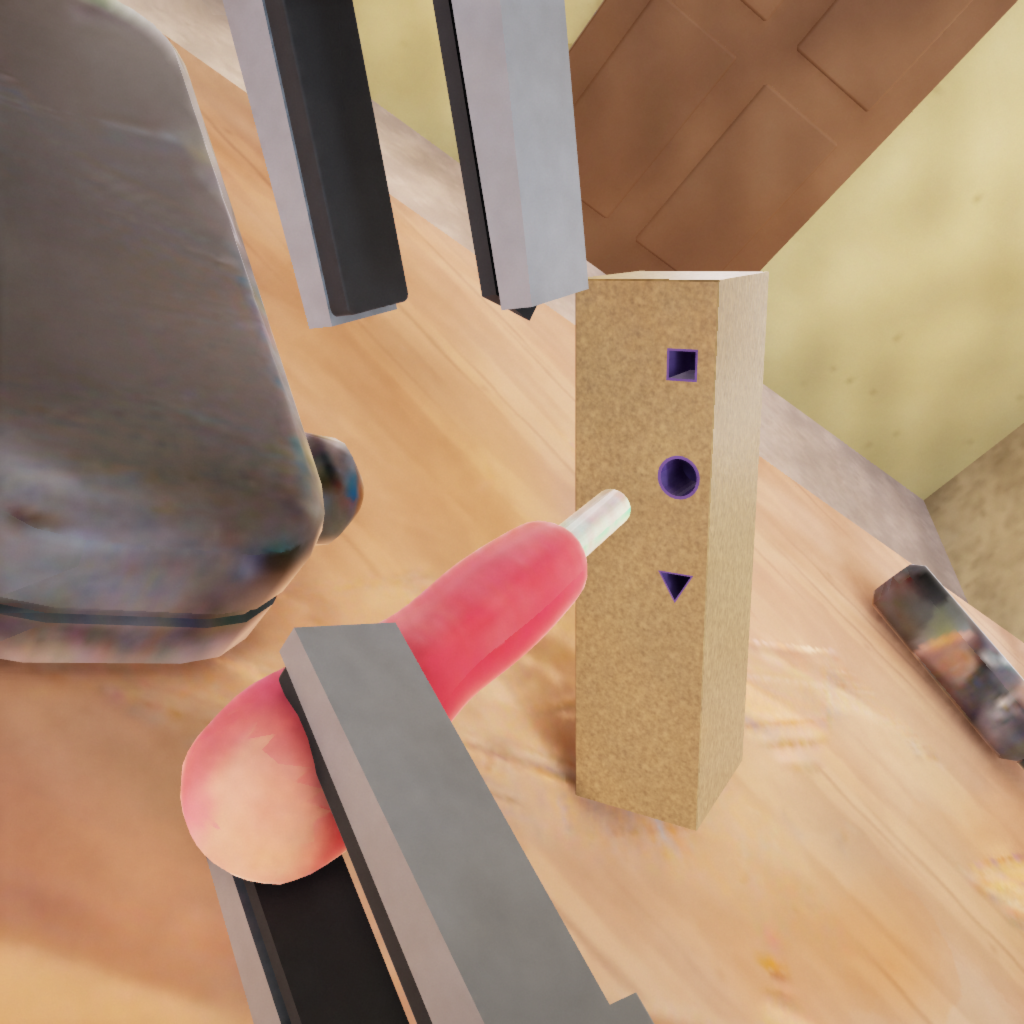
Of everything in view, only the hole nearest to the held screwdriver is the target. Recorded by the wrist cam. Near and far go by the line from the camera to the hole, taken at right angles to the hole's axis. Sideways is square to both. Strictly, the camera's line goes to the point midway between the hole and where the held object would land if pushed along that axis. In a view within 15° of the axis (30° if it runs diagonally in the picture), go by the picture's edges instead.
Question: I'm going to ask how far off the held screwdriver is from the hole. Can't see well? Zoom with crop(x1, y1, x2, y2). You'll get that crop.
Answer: crop(470, 370, 720, 620)
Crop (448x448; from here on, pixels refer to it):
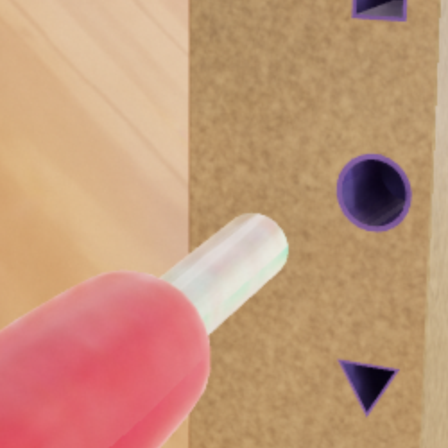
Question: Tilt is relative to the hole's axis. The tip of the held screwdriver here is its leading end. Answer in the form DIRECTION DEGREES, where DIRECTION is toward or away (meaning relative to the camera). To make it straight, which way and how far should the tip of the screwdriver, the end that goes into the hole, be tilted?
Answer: toward 2
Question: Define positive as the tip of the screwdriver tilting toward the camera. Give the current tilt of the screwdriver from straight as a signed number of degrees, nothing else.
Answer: -2
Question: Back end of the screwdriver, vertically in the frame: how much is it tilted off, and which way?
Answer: 4°, down
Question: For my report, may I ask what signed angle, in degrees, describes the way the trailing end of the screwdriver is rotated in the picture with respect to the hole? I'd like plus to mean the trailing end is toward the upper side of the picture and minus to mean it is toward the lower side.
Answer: -4°
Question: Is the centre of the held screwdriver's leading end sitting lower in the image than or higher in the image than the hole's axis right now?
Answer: Higher
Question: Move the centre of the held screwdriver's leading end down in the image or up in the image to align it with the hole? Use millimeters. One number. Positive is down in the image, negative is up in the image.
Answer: 2.1
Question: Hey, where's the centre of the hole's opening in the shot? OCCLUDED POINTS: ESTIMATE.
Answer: [373, 193]
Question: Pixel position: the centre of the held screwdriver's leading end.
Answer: [256, 245]
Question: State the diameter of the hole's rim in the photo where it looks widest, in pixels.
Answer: 69 px
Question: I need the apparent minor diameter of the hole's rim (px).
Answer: 63 px
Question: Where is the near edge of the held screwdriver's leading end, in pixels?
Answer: [282, 228]
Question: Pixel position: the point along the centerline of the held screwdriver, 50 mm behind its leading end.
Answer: [56, 408]
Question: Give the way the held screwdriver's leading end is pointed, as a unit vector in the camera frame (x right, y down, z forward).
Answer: [0.44, -0.29, 0.85]
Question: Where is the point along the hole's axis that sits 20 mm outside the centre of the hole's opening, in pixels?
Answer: [314, 230]
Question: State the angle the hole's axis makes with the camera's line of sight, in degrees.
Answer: 25°
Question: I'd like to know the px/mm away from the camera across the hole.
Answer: 7.1
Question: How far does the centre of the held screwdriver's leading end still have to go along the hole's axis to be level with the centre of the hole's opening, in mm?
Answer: 34.7 mm
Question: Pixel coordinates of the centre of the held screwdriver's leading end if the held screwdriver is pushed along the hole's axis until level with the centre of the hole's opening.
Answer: [366, 178]
